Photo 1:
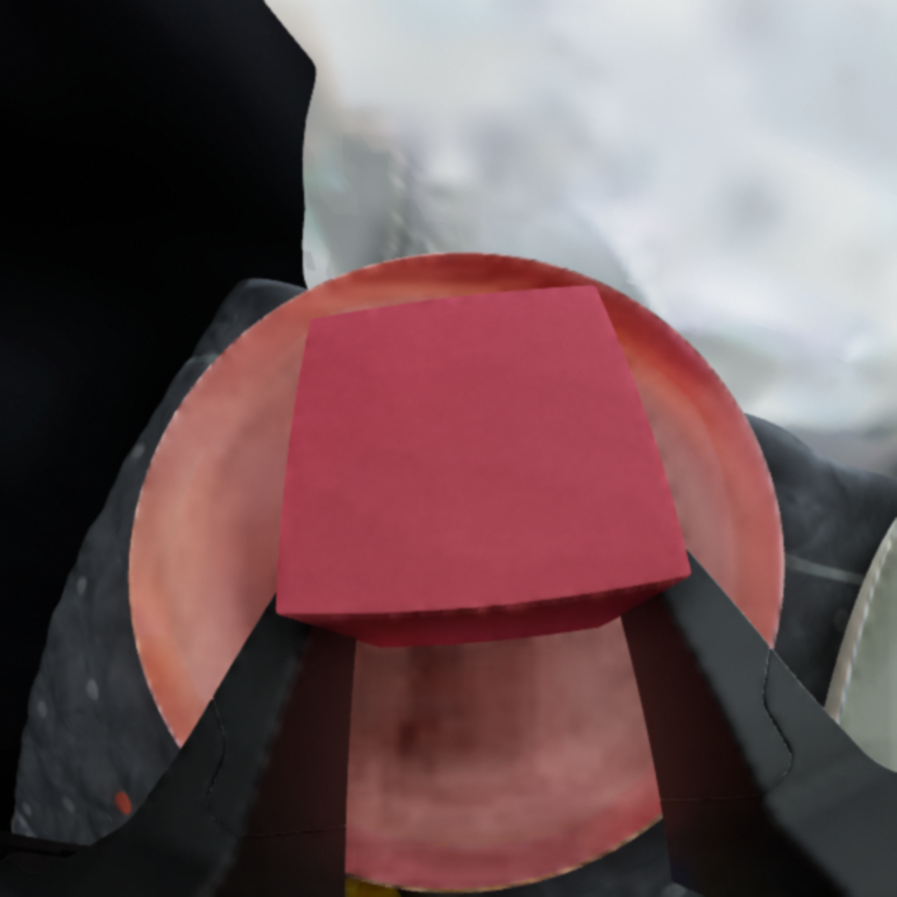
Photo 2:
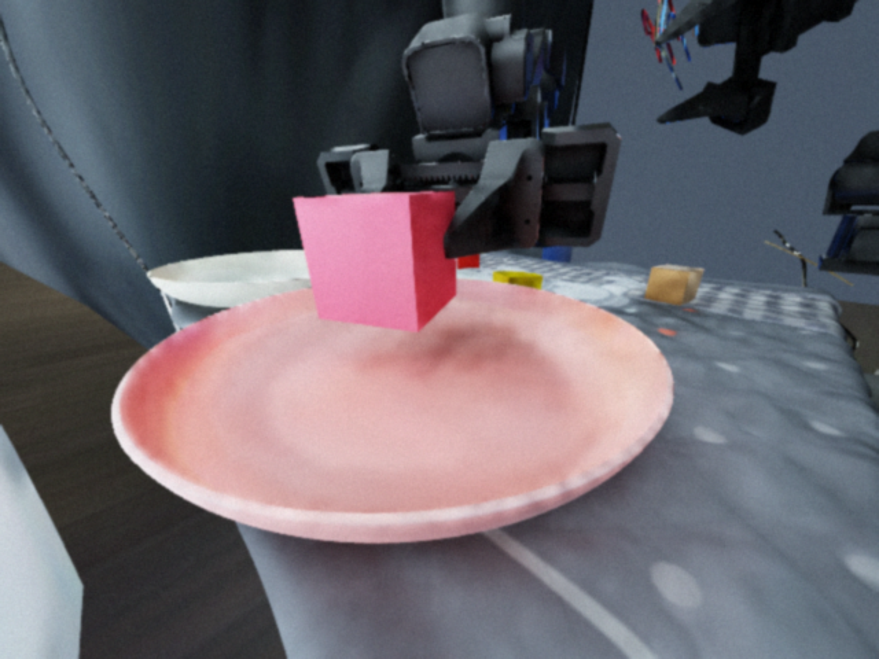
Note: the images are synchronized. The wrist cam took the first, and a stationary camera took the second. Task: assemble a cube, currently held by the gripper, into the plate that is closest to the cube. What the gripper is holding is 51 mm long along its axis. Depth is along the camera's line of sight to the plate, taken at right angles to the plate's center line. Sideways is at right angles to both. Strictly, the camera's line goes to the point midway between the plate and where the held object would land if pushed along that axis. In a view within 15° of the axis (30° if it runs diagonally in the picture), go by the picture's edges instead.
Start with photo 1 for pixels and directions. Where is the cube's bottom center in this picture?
(480, 536)
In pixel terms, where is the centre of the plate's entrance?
(424, 517)
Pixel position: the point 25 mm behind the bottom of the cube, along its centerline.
(474, 495)
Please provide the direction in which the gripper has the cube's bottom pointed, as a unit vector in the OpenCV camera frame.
[0.11, 0.49, 0.87]
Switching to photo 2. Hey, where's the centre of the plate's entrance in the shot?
(411, 320)
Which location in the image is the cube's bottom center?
(393, 306)
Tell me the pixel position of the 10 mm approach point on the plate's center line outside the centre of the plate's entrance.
(411, 299)
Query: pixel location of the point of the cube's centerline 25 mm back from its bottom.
(387, 255)
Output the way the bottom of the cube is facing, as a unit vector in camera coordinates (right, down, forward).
[0.03, 0.91, 0.42]
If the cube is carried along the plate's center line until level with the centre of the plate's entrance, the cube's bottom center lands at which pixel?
(393, 313)
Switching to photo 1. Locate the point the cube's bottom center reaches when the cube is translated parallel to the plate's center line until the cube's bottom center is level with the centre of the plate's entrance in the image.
(481, 540)
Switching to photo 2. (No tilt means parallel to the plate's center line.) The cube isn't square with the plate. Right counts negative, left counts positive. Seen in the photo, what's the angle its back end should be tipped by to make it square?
-2.3°
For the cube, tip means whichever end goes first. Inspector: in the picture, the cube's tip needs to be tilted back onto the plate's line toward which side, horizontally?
Left
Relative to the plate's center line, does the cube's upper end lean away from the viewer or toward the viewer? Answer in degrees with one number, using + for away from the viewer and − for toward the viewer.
-3.4
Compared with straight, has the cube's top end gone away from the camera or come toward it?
Toward
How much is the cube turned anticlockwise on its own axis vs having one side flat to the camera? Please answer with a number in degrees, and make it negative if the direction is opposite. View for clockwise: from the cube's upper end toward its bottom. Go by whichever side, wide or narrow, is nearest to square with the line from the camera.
-30.6
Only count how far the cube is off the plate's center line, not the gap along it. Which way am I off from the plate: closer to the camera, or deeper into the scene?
Deeper into the scene.
